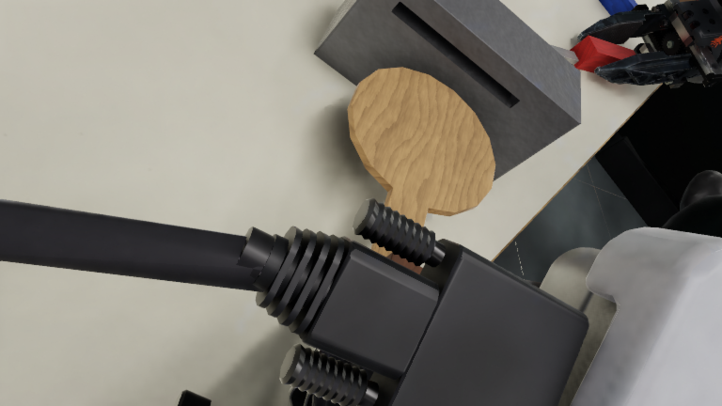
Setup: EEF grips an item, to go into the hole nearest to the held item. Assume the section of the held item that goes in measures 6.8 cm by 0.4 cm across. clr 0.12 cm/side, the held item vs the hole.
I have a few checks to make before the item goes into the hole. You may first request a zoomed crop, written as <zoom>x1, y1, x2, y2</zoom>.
<zoom>230, 0, 590, 360</zoom>
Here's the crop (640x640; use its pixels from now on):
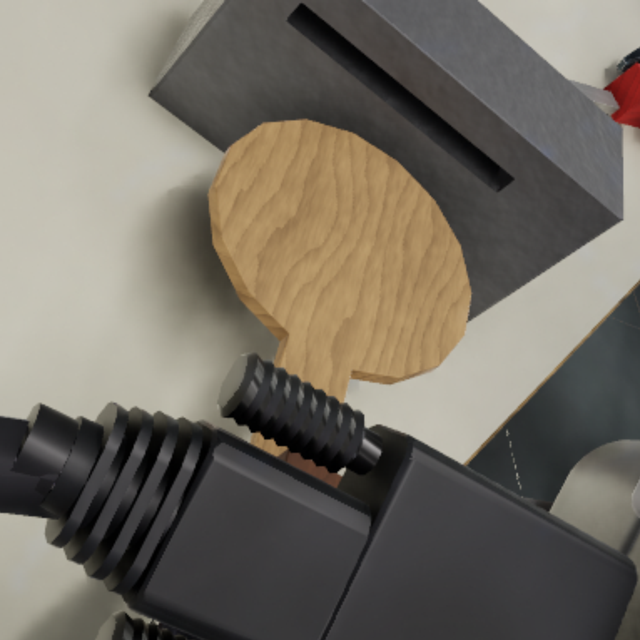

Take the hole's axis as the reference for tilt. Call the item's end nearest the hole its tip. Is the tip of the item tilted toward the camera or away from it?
toward

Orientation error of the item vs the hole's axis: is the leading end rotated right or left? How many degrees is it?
Right, 0.3°

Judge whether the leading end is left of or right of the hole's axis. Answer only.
Left

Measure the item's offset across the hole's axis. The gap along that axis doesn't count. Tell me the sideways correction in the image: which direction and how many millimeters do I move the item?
Right, 4.9 mm

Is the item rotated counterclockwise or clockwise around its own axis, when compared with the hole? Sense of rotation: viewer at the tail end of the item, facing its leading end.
Counterclockwise

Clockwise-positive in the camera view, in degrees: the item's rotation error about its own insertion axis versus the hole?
-5.7°

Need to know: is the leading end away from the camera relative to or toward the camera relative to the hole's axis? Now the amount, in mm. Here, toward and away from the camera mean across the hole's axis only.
Away, 10.7 mm

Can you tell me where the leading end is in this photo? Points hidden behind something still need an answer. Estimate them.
(371, 151)

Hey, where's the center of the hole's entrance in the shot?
(404, 102)

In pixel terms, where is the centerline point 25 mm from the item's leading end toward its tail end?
(352, 219)

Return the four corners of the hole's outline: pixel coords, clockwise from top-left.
(301, 1), (515, 179), (497, 193), (285, 20)

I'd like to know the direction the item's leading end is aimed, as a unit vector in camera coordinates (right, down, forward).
[0.25, -0.76, 0.60]

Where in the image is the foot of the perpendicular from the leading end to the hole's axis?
(399, 120)

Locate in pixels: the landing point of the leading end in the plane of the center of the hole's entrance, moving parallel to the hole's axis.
(375, 133)

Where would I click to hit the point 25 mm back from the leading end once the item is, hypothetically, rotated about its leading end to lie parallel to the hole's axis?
(354, 213)

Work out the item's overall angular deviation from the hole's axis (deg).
4.2°
